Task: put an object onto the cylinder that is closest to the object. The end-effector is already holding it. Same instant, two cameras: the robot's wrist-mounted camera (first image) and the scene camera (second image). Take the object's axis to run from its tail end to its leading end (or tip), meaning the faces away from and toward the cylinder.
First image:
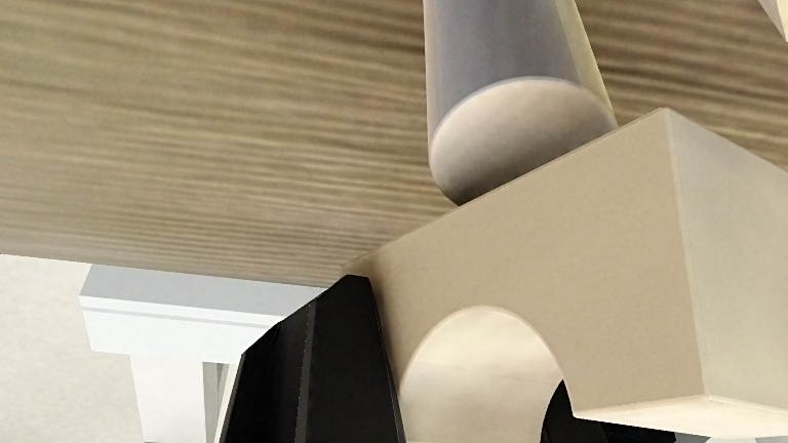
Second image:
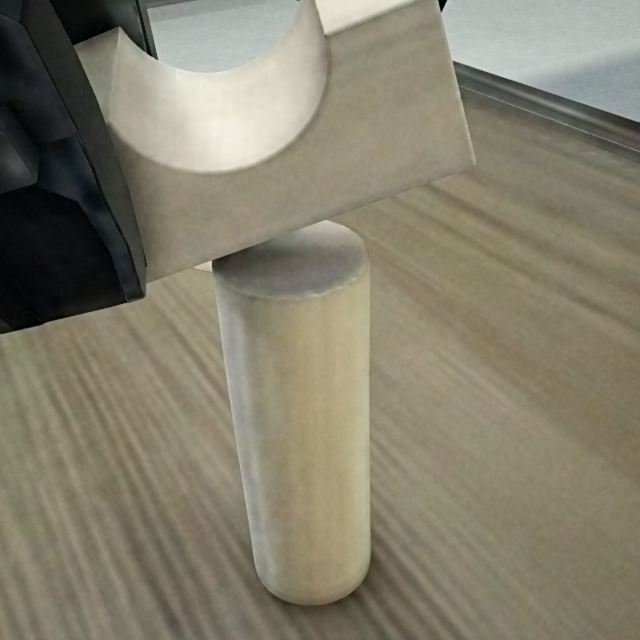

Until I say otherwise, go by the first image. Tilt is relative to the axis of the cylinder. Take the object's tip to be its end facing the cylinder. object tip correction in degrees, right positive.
-6
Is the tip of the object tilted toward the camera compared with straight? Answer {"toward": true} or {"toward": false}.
{"toward": true}
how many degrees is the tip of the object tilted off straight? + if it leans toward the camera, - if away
+21°
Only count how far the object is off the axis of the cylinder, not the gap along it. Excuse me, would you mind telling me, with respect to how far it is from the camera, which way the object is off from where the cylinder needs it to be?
Too far from the camera
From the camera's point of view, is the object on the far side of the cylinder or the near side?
The far side
